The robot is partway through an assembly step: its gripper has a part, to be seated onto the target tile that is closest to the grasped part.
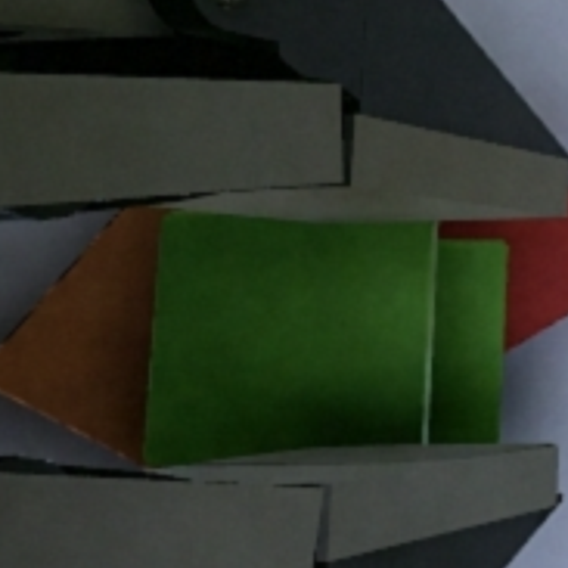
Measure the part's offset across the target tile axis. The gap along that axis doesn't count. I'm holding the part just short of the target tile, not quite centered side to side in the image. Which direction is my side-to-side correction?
Rightward.

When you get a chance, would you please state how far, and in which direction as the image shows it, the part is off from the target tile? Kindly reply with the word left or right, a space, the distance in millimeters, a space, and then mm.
left 7.8 mm

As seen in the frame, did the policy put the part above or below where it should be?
Above

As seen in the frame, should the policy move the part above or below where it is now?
Below

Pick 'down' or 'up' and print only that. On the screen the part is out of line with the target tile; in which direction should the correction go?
down

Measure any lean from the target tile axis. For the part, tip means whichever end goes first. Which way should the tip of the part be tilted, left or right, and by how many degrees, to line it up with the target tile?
Left, 13.7 degrees

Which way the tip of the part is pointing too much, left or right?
It points too much to the right.
